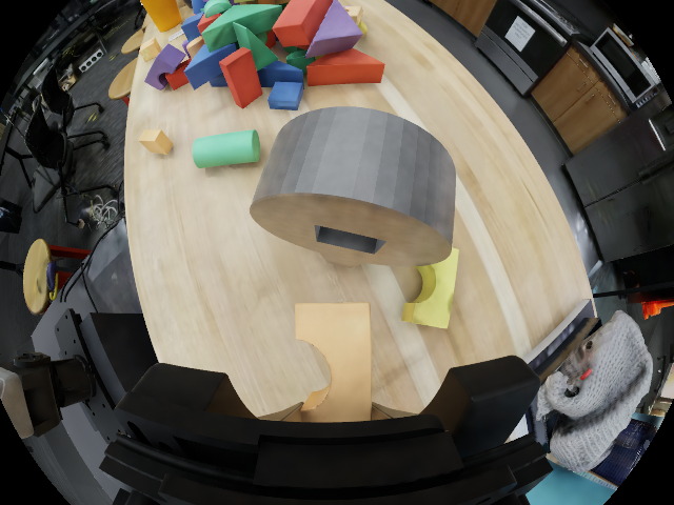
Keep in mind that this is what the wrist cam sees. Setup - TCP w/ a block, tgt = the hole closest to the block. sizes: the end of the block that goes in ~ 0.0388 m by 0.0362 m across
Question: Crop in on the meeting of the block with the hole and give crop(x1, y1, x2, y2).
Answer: crop(200, 195, 510, 505)
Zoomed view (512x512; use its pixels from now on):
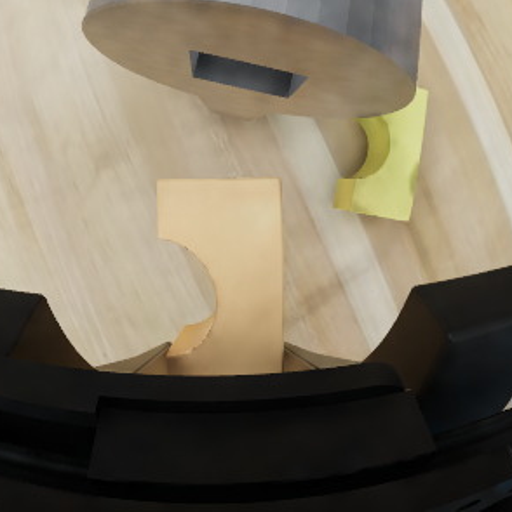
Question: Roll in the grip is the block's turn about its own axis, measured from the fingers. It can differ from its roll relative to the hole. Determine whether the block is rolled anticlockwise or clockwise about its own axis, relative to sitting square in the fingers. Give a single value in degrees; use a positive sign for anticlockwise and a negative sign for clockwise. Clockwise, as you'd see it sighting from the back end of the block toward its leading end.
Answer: 5.9
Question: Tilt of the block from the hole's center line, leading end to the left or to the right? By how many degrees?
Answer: Left, 13.5 degrees
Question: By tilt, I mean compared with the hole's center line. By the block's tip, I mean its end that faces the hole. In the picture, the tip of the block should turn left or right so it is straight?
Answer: right
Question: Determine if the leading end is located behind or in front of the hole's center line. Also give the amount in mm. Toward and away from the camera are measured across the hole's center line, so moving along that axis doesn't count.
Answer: Can't tell exactly from this view: probably between 9 mm in front and 2 mm behind. I'd look again from closer, or from another side.
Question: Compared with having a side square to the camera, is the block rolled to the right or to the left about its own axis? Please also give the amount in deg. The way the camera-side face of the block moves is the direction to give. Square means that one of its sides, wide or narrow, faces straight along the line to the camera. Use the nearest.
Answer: Left, 5.0 degrees
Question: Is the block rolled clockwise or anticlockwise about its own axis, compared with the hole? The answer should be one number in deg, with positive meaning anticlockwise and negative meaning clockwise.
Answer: 7.1
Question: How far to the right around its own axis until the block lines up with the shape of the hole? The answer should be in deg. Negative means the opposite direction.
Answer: 7.1
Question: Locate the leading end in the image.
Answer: (222, 178)
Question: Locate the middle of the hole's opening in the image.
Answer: (244, 76)
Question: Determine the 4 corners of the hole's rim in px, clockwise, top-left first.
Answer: (188, 49), (309, 76), (288, 98), (192, 77)
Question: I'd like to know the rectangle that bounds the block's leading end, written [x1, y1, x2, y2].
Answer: [155, 176, 281, 179]
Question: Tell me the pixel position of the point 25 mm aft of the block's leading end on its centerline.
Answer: (224, 250)
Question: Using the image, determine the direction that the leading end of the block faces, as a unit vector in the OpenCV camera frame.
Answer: [-0.02, -0.98, 0.21]
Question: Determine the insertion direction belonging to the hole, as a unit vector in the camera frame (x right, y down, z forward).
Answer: [0.22, -0.96, 0.20]
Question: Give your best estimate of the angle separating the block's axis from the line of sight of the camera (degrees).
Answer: 89.3 degrees
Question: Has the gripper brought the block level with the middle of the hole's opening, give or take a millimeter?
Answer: No
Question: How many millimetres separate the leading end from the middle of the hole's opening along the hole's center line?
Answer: 37 mm
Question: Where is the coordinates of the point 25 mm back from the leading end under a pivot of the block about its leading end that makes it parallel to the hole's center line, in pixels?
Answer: (207, 248)
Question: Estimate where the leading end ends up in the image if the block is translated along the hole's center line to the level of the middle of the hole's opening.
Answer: (245, 76)
